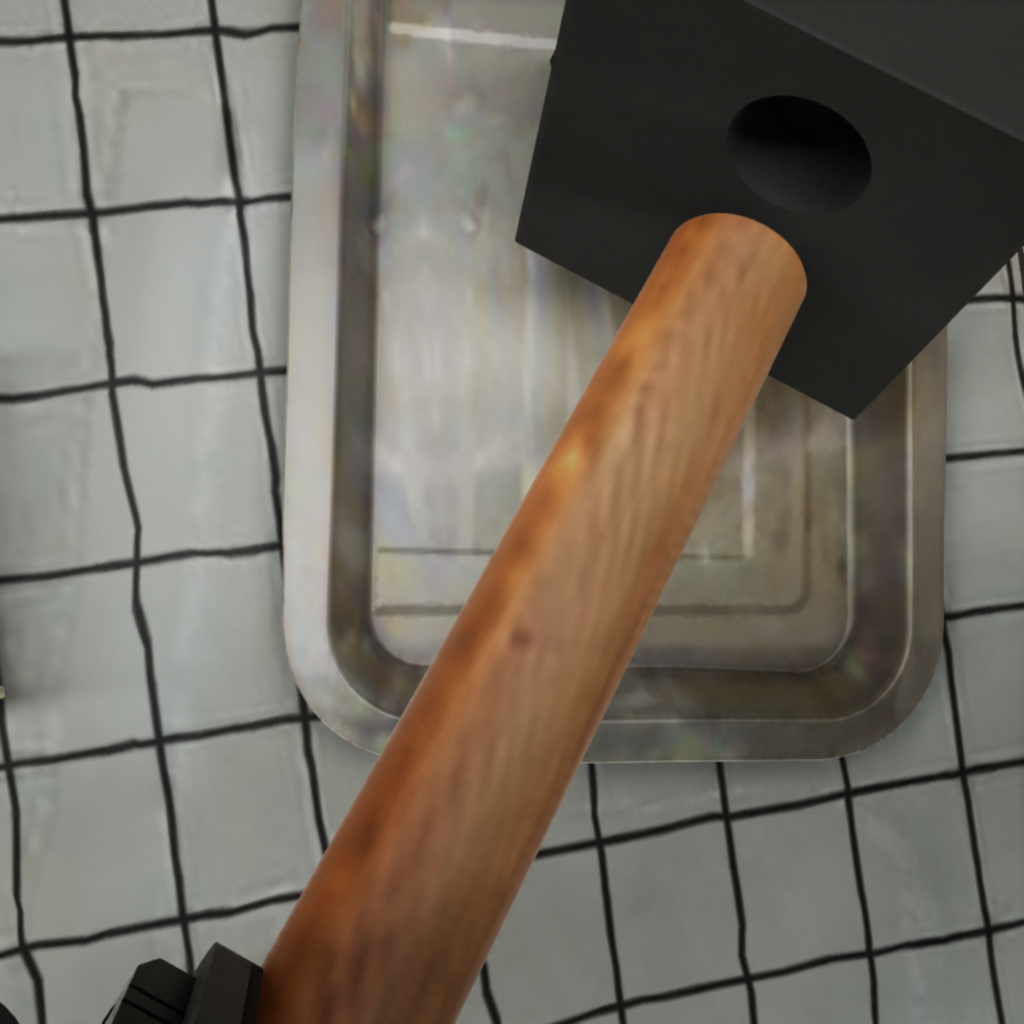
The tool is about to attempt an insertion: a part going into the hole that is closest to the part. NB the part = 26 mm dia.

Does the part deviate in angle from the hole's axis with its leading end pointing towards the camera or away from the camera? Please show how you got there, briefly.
If it were straight, the part would be seen about 53° from end-on
It's seen about 49° from end-on
Its rear end leans 53 - 49 = 4° towards the camera, so its leading end points away from the camera
Final answer: Away
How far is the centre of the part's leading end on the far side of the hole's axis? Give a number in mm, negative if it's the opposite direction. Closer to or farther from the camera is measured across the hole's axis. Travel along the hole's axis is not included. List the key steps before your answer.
Leading end at (738, 266), hole at (797, 157)
Gap along the axis ≈ 22.6 mm
Pushed straight in, it lands at (785, 178)
Its miss has a component of 23.3 px away from the camera
Scale that way ≈ 3.95 px/mm
Offset = 23.3 / 3.95 = 5.9 mm
Final answer: +5.9
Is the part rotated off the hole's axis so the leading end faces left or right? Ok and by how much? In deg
1° left
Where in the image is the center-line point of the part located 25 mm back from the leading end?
(684, 368)
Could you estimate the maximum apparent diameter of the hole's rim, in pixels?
151
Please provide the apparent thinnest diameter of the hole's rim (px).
110
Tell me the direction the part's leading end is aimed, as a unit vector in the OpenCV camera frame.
[0.45, -0.79, 0.42]
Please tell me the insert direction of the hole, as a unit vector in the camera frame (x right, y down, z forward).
[0.47, -0.81, 0.36]
